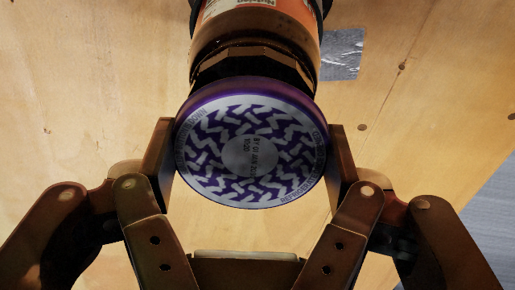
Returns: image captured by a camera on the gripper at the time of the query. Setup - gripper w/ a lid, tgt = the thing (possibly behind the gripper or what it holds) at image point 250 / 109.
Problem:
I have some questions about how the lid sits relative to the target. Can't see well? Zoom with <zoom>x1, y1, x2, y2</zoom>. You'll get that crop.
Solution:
<zoom>90, 0, 380, 290</zoom>
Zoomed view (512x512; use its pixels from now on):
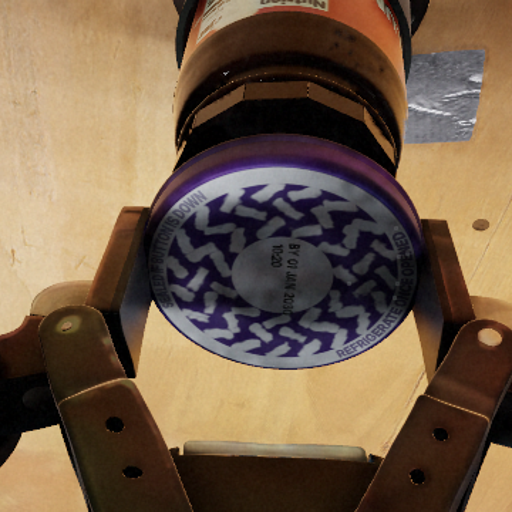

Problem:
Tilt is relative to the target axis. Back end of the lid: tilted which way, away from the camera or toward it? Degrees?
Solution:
Toward the camera, 4°

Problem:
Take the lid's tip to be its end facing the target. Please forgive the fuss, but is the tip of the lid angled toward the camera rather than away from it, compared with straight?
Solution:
No

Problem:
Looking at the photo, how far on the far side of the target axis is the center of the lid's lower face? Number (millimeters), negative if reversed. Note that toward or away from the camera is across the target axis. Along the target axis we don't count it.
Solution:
-2.4

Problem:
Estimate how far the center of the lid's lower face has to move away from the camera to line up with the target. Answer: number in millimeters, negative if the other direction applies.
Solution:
+2.4
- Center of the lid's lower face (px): (283, 252)
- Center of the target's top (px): (284, 192)
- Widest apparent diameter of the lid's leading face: 279 px
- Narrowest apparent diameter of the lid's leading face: 214 px
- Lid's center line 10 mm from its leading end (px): (282, 280)
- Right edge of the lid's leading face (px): (421, 262)
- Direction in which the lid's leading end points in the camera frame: [0.03, -0.65, 0.76]
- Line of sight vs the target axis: 40 degrees
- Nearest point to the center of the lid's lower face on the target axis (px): (279, 259)
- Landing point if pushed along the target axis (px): (288, 186)
